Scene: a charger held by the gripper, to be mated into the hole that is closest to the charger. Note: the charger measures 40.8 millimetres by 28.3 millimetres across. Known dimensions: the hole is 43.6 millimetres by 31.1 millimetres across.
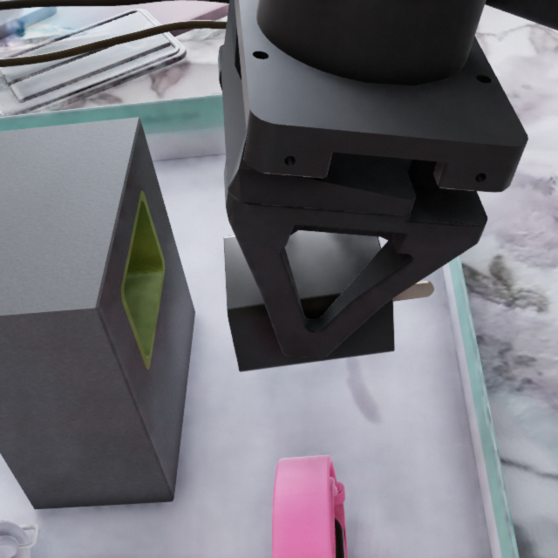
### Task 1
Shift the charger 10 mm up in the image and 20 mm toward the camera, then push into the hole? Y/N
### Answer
No. Tilt the charger's tail end 3° down in the image and 5° toward the camera, pivoting on its leading end. Roll it 2° counterclockwise, as seen from its tail end. Then make that move, and push it straight in.
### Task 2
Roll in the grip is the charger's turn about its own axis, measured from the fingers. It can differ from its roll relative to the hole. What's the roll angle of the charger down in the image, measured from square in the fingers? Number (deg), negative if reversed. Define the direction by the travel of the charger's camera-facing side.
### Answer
0
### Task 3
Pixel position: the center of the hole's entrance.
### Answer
(145, 278)
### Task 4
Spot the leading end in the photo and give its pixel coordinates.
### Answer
(230, 303)
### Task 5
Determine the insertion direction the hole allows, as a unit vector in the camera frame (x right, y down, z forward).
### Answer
[-0.99, 0.08, 0.10]
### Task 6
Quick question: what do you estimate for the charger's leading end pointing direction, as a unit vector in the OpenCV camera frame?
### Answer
[-0.99, 0.14, 0.02]
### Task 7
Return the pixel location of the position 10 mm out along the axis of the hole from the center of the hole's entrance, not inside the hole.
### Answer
(176, 275)
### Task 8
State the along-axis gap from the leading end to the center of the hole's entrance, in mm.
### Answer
23 mm
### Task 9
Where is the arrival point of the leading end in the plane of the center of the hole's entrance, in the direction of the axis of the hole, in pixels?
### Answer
(162, 308)
